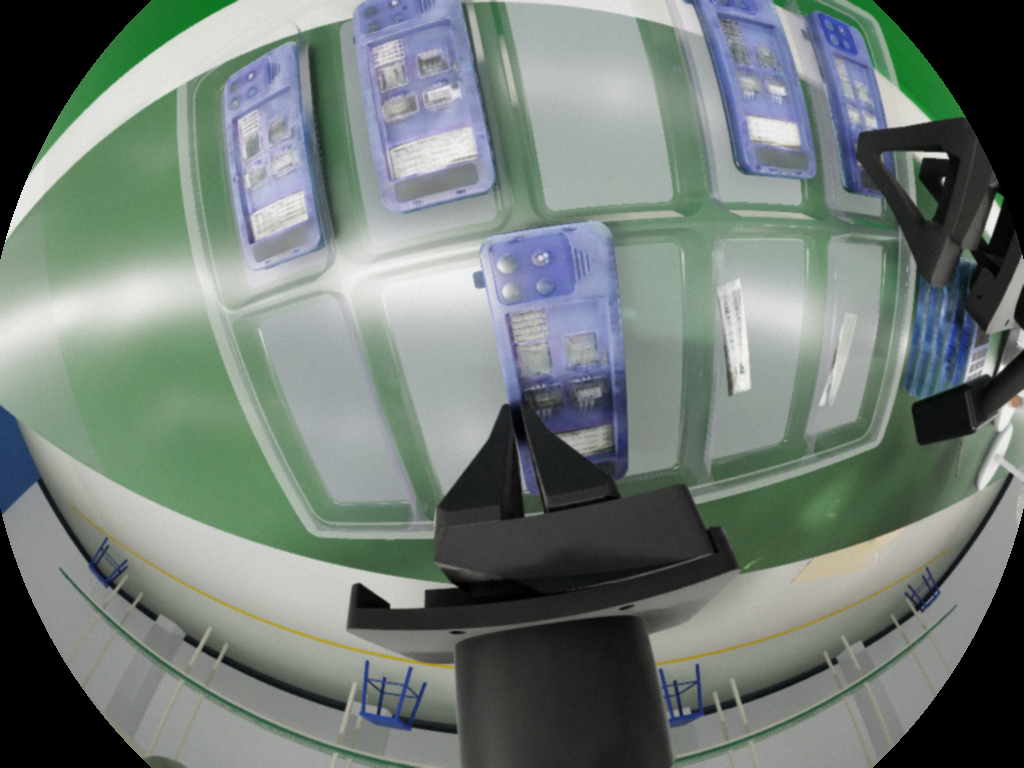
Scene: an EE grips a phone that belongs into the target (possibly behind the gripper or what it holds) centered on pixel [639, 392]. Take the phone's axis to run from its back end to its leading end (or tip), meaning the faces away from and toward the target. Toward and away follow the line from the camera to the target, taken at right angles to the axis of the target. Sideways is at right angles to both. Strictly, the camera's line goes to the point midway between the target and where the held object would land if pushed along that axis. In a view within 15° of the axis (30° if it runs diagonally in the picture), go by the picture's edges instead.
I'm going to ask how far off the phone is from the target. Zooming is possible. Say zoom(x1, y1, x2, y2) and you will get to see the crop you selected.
zoom(320, 70, 870, 620)
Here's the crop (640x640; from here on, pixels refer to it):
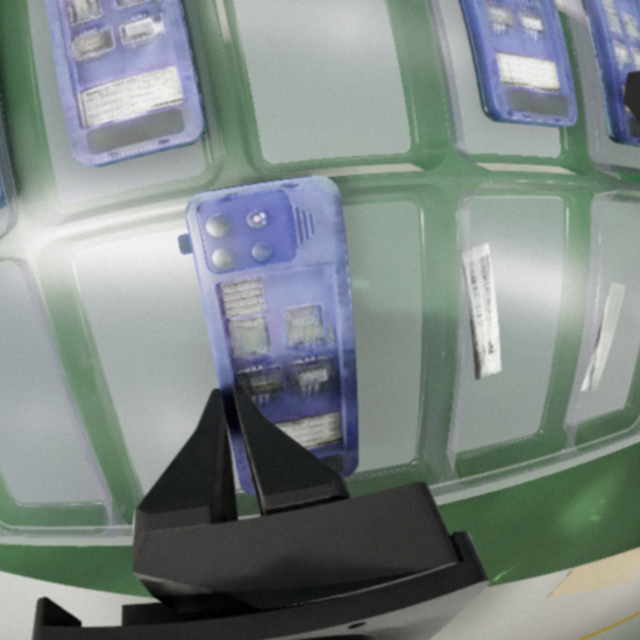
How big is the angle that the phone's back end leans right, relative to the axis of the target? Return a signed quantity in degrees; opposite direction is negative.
3
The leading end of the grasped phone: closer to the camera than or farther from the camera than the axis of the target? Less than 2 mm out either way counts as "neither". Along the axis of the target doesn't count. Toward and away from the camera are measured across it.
closer
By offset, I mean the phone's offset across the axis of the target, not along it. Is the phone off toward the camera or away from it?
toward
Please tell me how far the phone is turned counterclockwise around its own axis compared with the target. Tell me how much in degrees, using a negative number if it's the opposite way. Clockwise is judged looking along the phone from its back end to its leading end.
1
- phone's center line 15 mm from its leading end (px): (281, 360)
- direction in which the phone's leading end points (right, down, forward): [-0.03, -0.40, 0.92]
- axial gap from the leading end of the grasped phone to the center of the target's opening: 2.1 mm
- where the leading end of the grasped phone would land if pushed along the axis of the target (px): (275, 344)
